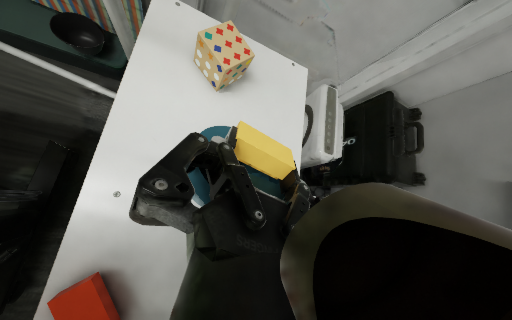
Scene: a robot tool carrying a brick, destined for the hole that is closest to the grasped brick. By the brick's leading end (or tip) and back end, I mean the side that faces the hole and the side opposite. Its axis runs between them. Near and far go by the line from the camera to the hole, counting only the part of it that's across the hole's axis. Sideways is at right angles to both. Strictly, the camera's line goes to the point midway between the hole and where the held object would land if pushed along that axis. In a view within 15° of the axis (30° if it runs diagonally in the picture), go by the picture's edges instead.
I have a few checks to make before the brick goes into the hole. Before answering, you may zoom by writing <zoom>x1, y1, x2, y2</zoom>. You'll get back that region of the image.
<zoom>190, 110, 290, 210</zoom>
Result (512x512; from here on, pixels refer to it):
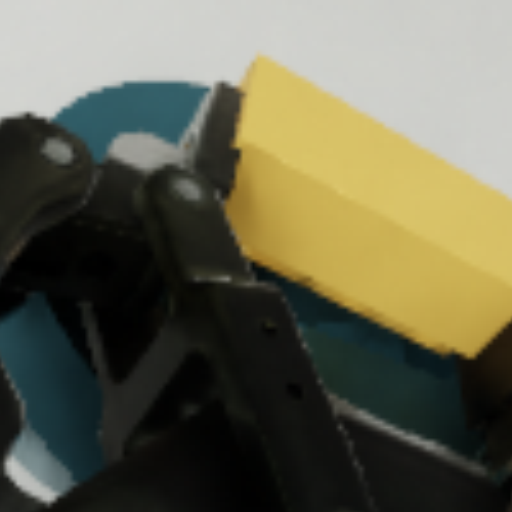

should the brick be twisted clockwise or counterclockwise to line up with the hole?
counterclockwise

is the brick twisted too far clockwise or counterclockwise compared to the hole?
clockwise

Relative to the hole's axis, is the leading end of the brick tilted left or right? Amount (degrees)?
left, 1°

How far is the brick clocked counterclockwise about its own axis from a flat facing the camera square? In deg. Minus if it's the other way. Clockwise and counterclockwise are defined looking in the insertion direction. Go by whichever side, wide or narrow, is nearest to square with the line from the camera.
21

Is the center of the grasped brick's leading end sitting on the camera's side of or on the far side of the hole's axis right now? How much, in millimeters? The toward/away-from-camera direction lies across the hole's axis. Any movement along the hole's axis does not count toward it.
camera's side, 1.6 mm

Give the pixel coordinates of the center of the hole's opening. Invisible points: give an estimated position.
(317,275)

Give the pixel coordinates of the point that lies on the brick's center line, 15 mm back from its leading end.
(371,206)

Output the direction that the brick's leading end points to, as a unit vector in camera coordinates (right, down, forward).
[-0.53, 0.65, 0.54]

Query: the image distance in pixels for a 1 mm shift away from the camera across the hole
2.7

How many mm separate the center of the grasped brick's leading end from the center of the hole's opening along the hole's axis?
6.7 mm

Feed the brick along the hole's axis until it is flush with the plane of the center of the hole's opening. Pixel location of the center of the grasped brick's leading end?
(313,278)
